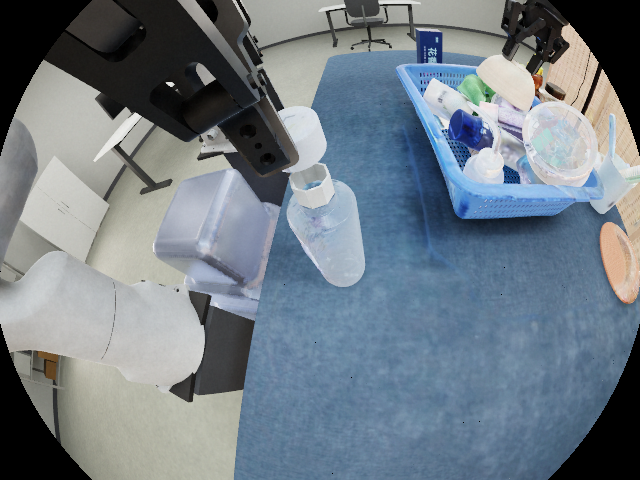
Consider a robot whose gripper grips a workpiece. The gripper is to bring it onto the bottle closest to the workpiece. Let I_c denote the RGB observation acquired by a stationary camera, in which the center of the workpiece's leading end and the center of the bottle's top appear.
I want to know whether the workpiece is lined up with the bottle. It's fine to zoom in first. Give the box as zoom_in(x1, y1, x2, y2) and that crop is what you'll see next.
zoom_in(240, 80, 380, 220)
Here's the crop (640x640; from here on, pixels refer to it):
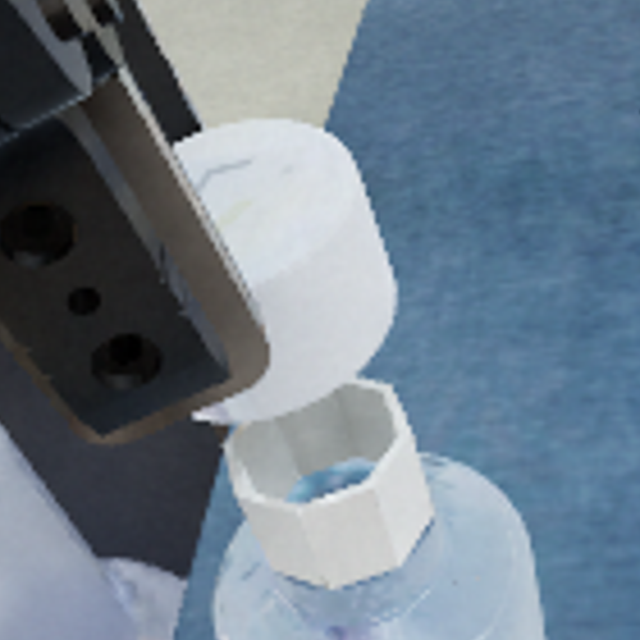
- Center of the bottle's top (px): (314, 438)
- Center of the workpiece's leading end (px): (270, 325)
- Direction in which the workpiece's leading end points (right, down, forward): [0.25, 0.36, 0.90]
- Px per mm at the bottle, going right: 7.2
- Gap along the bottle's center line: 0.021 m
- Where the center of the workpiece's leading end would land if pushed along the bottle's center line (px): (315, 437)
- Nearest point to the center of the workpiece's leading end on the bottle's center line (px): (268, 327)
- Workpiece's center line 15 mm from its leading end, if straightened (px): (231, 232)
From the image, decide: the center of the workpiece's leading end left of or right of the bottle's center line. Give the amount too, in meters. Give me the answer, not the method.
0.000 m
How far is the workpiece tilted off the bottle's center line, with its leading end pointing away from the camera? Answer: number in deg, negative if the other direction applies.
6
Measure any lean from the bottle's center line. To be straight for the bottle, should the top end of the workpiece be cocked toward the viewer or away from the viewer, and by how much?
Away from the viewer, 6°
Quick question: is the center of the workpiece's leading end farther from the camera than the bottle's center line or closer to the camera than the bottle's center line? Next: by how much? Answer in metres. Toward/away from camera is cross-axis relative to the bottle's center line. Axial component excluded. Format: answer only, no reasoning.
0.000 m
